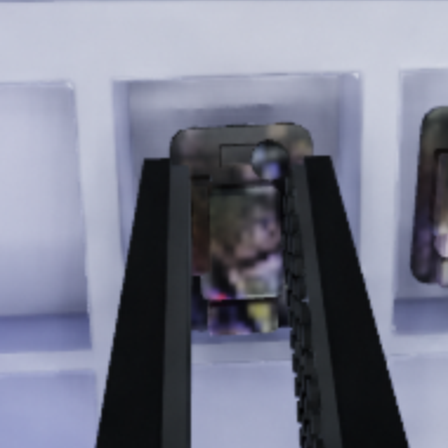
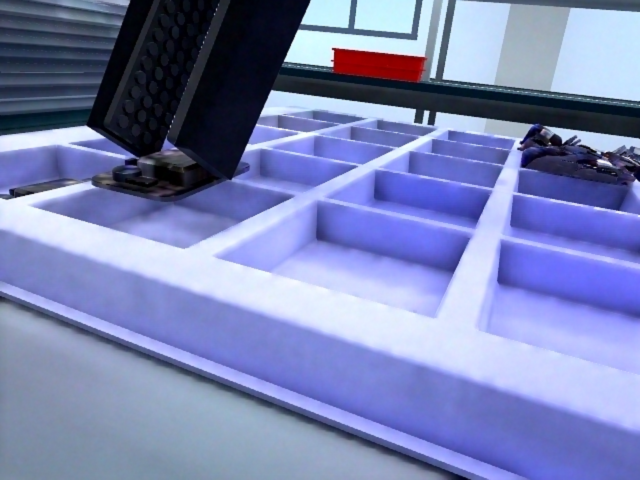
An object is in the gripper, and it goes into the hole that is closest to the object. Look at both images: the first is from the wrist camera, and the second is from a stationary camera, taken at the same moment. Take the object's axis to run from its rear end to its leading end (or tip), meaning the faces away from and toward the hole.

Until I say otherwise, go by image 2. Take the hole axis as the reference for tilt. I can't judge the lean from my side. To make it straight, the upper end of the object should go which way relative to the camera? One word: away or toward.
away

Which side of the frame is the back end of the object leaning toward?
Left

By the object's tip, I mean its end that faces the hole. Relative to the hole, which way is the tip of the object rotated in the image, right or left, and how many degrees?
Right, 2.0 degrees
